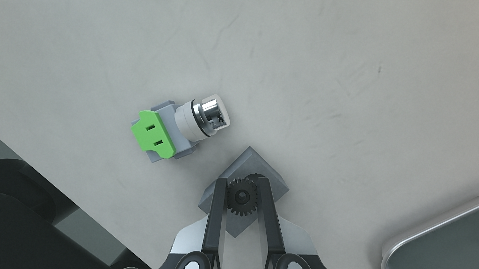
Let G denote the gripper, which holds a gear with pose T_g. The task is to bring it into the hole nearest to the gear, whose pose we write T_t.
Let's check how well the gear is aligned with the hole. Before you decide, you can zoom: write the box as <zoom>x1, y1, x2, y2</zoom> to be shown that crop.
<zoom>190, 120, 300, 230</zoom>
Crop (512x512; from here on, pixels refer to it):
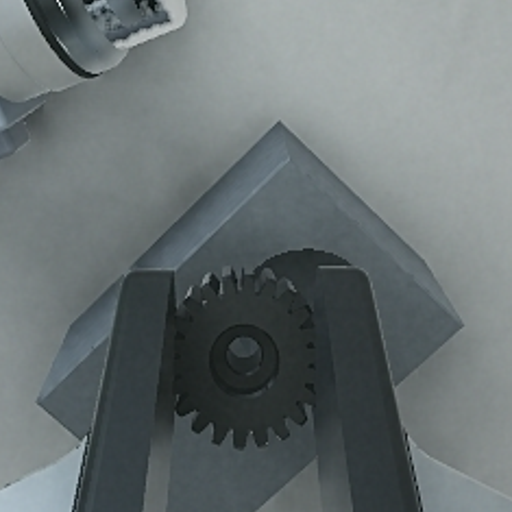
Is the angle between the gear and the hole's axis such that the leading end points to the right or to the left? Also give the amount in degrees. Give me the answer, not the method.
2° left
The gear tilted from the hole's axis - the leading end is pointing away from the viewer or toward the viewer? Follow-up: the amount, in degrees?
19° away
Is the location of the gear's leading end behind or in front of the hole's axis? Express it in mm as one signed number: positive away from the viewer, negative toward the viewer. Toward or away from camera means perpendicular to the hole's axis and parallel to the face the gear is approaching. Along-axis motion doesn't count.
-3.8
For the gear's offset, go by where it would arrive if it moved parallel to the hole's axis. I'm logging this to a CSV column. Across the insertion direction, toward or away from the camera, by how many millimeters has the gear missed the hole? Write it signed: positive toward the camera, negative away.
3.8
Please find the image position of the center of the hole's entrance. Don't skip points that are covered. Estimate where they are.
x=305, y=315
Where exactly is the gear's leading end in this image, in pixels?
x=243, y=340
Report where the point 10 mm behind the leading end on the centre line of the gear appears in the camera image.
x=244, y=357
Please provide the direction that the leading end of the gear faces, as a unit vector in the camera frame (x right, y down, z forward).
[0.01, 0.17, 0.99]
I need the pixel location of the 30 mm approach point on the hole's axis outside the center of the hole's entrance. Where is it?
x=329, y=444
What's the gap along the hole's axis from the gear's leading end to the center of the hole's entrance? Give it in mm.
11.9 mm
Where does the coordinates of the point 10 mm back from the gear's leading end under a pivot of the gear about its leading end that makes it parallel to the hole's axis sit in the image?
x=244, y=382
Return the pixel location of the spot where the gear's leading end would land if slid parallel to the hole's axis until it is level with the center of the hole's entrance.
x=243, y=300
